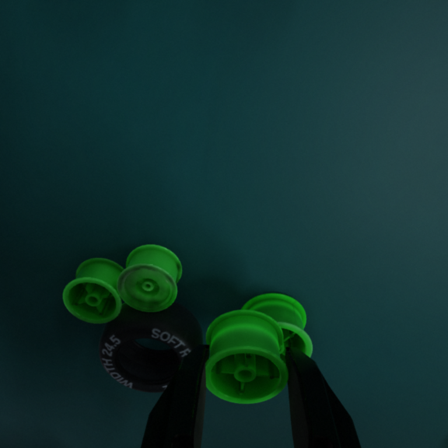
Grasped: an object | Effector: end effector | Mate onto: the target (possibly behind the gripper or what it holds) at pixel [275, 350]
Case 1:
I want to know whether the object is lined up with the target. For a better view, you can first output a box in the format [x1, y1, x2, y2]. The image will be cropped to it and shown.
[140, 188, 400, 448]
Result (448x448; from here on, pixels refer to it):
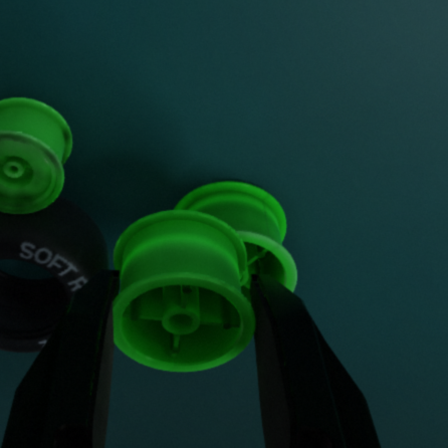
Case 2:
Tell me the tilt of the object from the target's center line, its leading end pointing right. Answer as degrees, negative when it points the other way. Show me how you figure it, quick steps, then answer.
Leading end at [179, 257]
20 mm back along its center line: [180, 324]
If it were straight, that would be at [180, 323]
The difference has a component of 0.6 px right
At about 4.38 px/mm, that's 0.6 / 4.38 = 0.1 mm
Its rear end leans asin(0.1 / 20) = 0° that way
Final answer: 0
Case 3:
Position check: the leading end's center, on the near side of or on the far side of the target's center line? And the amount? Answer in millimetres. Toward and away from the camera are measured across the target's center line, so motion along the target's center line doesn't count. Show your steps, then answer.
Leading end at [179, 257], target at [232, 280]
Gap along the axis ≈ 2.2 mm
Pushed straight on, it lands at [179, 251]
Its miss has a component of 30.5 px to the near side
Scale that way ≈ 2.78 px/mm
Offset = 30.5 / 2.78 = 11.0 mm
Final answer: near side, 11.0 mm
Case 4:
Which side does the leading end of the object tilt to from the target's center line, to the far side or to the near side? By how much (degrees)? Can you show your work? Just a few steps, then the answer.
Leading end at [179, 257]
20 mm back along its center line: [180, 324]
If it were straight, that would be at [180, 323]
The difference has a component of 1.9 px to the far side
At about 3.0 px/mm, that's 1.9 / 3.0 = 0.6 mm
Its rear end leans asin(0.6 / 20) = 2° that way, so its leading end points to the near side
Final answer: near side, 2 degrees
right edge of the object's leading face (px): [246, 255]
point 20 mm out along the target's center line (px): [239, 345]
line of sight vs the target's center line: 47 degrees
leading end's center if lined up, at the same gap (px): [233, 286]
